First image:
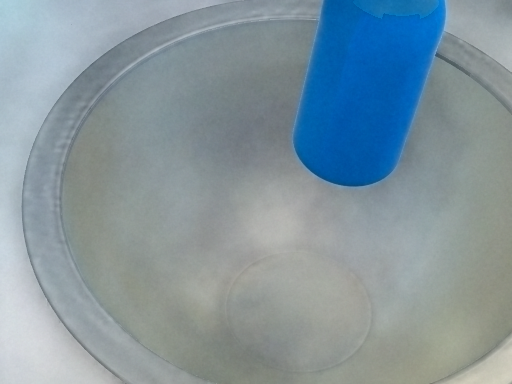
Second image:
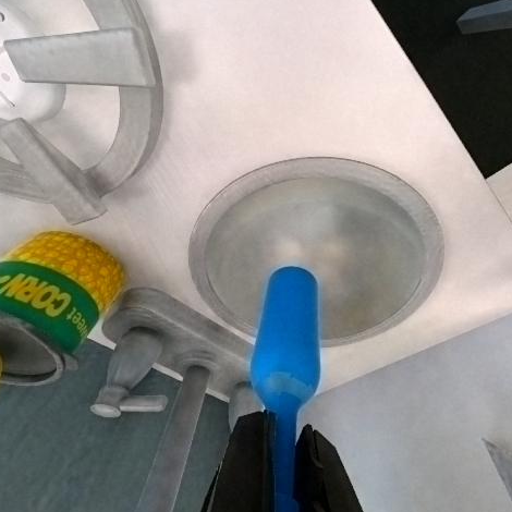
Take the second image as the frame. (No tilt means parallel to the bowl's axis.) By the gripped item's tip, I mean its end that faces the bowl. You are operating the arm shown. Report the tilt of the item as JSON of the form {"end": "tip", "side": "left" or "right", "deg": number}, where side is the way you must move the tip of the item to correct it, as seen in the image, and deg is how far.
{"end": "tip", "side": "left", "deg": 3}
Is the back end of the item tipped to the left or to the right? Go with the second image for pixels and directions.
left
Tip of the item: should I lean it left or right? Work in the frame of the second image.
Left.
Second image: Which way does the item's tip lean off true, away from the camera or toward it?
Away
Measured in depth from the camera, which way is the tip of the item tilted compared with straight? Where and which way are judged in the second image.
Away from the camera
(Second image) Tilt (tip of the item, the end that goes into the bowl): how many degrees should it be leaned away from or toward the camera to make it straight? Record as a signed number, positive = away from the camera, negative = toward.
-4°
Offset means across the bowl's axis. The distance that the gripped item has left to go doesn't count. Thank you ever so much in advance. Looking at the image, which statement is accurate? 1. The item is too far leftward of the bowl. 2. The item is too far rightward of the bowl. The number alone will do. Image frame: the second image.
1
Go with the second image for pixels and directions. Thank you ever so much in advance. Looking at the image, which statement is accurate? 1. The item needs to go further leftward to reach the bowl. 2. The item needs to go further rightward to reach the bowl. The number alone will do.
2
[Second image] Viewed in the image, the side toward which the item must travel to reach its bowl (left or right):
Right
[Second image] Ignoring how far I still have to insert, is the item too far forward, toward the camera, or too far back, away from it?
It's too far forward.
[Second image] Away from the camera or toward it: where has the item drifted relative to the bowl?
Toward it
